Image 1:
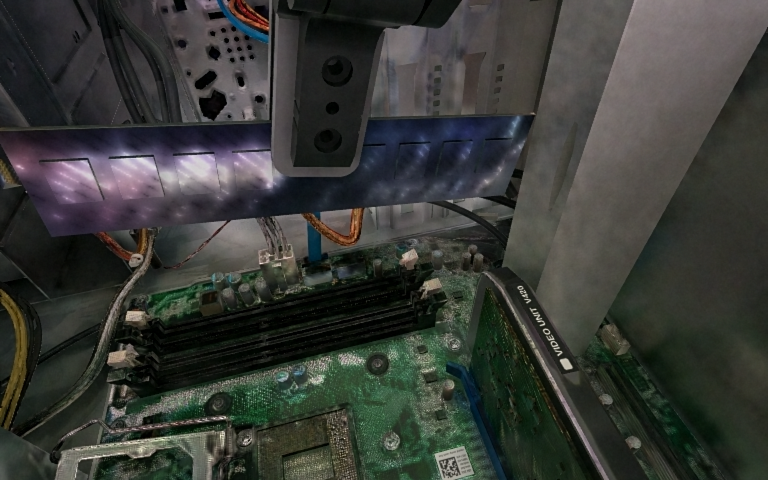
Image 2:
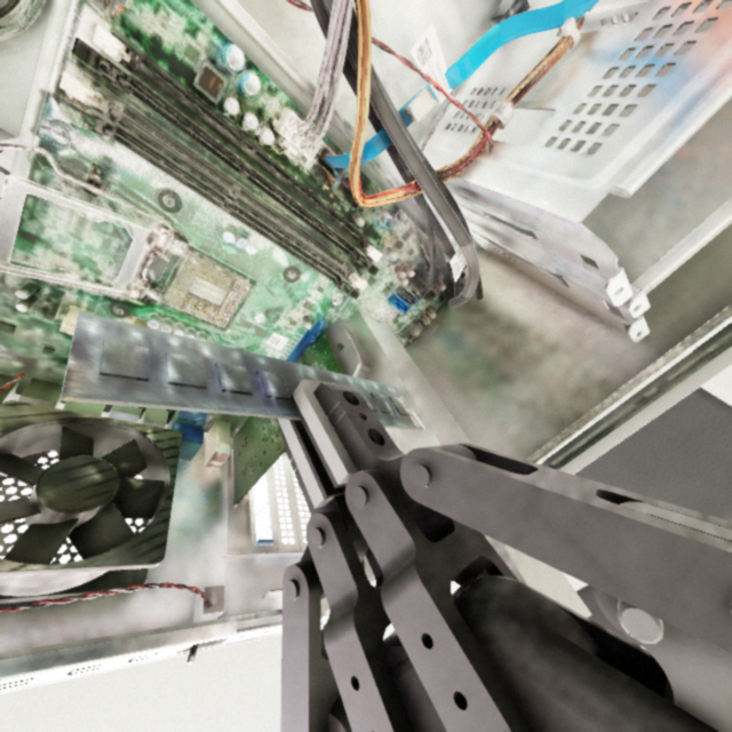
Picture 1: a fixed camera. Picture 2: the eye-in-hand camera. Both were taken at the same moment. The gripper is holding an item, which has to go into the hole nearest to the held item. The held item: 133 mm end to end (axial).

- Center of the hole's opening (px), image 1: (561, 170)
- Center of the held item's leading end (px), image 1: (517, 156)
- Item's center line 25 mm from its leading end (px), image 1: (447, 161)
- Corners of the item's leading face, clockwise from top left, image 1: (533, 112), (535, 114), (504, 194), (502, 192)
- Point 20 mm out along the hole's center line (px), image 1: (497, 183)
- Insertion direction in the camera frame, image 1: [0.97, -0.20, 0.14]
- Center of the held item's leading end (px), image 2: (409, 407)
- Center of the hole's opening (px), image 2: (398, 435)
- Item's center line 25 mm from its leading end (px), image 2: (378, 402)
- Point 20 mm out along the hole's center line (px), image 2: (373, 427)
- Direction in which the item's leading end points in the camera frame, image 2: [0.68, 0.19, 0.71]
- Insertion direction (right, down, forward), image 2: [0.71, 0.34, 0.61]
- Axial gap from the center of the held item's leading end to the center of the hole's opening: 5.0 mm
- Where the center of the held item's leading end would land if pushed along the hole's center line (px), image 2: (415, 409)
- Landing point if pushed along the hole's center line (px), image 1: (532, 153)

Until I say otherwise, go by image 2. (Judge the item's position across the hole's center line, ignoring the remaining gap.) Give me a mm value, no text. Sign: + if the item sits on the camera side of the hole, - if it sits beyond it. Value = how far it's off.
5.2

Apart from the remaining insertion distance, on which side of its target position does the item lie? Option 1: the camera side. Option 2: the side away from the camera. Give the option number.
1

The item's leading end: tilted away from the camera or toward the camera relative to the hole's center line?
Away

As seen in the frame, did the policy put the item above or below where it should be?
Above

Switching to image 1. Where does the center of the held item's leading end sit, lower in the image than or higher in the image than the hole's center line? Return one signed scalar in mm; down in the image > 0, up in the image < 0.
-6.7

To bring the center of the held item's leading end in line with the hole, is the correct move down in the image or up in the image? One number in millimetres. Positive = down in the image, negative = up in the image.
6.7

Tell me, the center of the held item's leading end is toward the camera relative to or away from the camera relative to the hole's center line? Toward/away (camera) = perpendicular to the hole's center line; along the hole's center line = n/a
Away

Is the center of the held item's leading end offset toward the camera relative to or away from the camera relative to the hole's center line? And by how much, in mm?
Away, 15.4 mm
